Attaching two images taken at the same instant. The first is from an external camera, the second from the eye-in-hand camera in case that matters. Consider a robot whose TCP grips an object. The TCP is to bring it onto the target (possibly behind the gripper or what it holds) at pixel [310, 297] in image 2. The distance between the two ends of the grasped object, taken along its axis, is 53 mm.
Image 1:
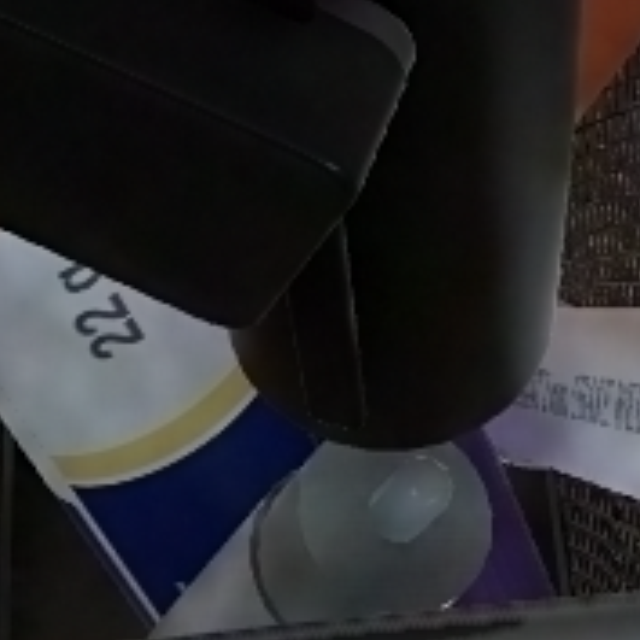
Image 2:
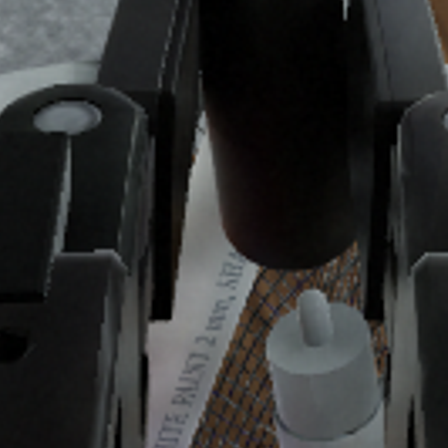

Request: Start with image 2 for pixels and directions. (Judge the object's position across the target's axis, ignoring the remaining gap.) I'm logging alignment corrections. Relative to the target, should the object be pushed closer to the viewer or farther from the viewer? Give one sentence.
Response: It should be pushed farther from the viewer.

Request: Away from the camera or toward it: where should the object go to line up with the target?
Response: Away from it

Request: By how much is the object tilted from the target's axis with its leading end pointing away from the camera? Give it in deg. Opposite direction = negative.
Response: 0

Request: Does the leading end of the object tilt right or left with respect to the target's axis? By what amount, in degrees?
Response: 1° left
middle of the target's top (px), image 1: (422, 477)
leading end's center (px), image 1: (391, 302)
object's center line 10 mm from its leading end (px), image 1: (391, 210)
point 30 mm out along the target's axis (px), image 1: (429, 236)
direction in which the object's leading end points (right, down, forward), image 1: [-0.05, 0.54, 0.84]
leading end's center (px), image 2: (295, 206)
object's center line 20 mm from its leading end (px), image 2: (281, 95)
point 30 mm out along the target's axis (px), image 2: (286, 151)
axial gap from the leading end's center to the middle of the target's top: 22.2 mm
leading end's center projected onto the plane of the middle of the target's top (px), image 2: (312, 311)
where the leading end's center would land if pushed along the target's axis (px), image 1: (392, 470)

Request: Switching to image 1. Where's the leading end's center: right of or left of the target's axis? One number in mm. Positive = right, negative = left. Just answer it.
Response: -2.0

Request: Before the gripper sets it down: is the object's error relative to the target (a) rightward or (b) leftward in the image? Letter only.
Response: b

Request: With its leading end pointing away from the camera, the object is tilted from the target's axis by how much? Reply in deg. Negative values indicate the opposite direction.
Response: 1

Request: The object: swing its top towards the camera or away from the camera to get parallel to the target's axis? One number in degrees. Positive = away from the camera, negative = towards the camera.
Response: 1
